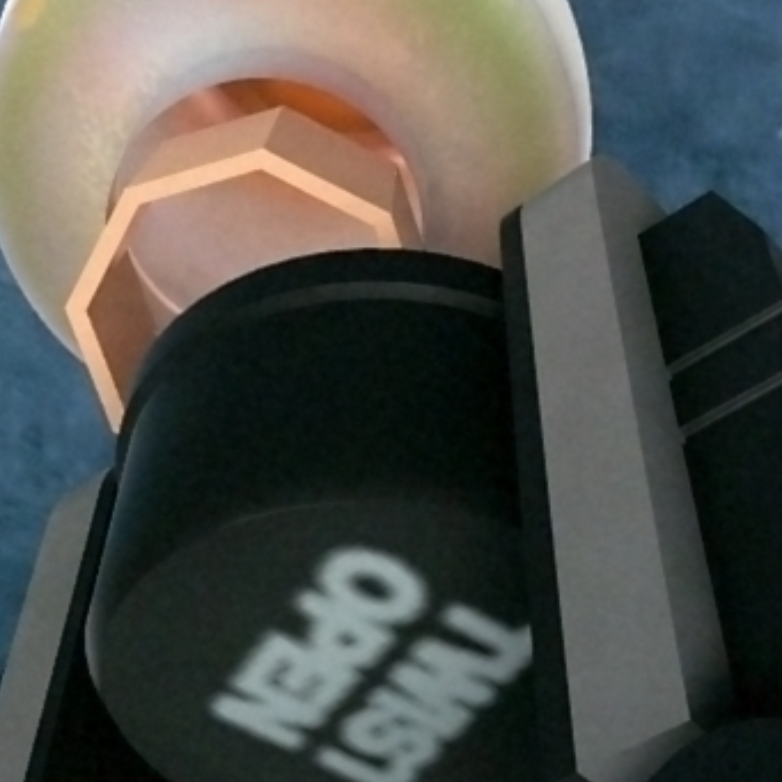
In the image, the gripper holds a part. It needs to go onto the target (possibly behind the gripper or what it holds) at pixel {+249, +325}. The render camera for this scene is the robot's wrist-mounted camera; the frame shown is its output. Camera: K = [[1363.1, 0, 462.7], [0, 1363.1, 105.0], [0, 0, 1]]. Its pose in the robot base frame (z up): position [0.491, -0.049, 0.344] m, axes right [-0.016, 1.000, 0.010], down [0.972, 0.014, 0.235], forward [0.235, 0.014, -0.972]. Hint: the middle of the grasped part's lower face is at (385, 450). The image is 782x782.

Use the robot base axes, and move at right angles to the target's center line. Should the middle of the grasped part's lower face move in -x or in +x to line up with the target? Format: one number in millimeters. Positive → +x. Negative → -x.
-1.2
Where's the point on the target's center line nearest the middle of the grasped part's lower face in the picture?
(210, 431)
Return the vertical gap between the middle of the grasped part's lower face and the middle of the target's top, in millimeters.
16.9 mm
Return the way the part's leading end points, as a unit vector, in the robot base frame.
[-0.32, 0.00, -0.95]
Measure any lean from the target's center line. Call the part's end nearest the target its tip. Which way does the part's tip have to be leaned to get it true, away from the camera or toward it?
Away
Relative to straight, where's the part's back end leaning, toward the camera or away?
It's leaning away from the camera.
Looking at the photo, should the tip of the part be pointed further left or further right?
It should be pointed further right.
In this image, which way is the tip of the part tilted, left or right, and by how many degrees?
Left, 4 degrees
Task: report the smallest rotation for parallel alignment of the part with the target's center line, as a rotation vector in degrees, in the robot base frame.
[0, -19, 0]
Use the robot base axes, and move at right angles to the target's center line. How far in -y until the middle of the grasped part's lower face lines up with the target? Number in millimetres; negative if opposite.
11.0
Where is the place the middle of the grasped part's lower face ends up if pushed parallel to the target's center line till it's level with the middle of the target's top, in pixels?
(395, 342)
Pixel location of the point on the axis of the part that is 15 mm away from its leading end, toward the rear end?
(372, 659)
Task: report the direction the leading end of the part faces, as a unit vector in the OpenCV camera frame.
[0.00, -0.54, 0.84]
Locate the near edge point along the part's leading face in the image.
(446, 253)
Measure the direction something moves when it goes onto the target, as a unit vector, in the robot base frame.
[0.00, 0.00, -1.00]
